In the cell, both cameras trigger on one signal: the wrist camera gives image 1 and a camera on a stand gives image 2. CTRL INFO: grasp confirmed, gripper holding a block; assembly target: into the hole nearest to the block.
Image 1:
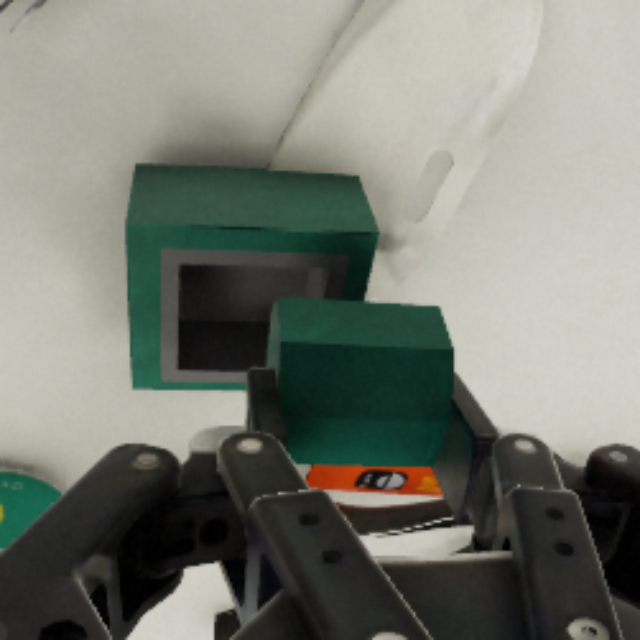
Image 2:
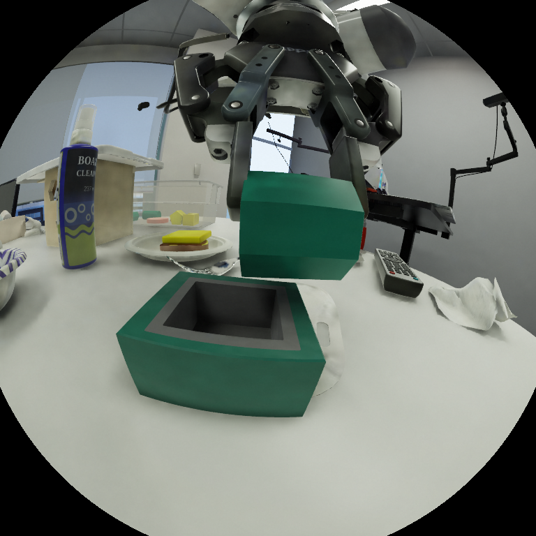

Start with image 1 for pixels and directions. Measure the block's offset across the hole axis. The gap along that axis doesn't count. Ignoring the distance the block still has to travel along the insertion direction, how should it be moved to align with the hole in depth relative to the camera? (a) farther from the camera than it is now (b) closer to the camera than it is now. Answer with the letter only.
a
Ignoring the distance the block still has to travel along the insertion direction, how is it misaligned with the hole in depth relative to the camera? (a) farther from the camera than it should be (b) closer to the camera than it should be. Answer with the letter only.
b
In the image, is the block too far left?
No
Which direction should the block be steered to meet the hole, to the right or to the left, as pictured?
It should be steered to the left.
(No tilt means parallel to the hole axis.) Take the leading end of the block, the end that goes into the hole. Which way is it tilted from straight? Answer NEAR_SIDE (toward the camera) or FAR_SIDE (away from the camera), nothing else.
FAR_SIDE
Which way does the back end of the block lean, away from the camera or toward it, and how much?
Toward the camera, 2.3 degrees.
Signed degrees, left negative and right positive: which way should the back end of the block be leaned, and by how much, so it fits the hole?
+2.7°
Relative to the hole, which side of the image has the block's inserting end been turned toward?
Right
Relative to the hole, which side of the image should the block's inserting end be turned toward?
Left
